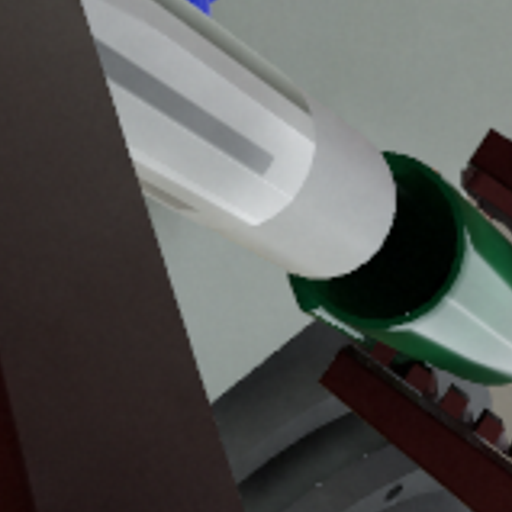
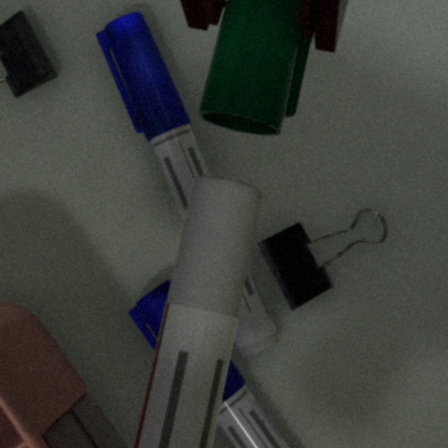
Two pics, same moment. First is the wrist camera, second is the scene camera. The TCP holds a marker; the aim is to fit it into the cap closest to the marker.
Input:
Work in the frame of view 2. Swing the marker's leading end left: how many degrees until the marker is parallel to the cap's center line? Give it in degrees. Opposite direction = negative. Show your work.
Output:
Leading end at (229, 183)
30 mm back along its center line: (194, 344)
If it were straight, that would be at (193, 343)
The difference has a component of 1.9 px right
At about 5.52 px/mm, that's 1.9 / 5.52 = 0.3 mm
Its back end leans asin(0.3 / 30) = 1° that way, so its leading end points left
Final answer: -1
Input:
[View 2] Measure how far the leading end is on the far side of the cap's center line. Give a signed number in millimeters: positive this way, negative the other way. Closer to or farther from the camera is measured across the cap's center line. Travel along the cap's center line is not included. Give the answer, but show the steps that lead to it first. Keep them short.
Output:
View 2: leading end at (229, 183), cap at (239, 123)
View 1: leading end at (322, 202), cap at (378, 238)
Let g be the gap along the axis, d the offset away from view 2's camera, and s the offset to the right in view 2
s ≈ 0.6 mm
In view 2 it looks 11.3 mm out along the axis: 0.98 g + 0.19 d = 11.3
In view 1 it looks 5.5 mm out along the axis: 0.32 g + 0.93 d + 0.19 s = 5.5
Solving: g = 11.2 mm, d = 2.0 mm
Final answer: +2.0
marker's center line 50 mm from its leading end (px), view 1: (107, 62)
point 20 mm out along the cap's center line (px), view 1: (311, 192)
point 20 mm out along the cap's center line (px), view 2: (216, 227)
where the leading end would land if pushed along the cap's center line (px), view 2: (241, 126)
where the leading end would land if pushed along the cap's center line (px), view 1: (359, 227)
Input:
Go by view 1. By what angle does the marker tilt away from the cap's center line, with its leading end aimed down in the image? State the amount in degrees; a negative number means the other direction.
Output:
-1
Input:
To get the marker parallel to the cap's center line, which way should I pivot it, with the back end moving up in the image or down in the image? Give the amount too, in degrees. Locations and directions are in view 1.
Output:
up, 1°
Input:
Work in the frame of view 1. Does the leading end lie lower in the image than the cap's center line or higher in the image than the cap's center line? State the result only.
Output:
higher
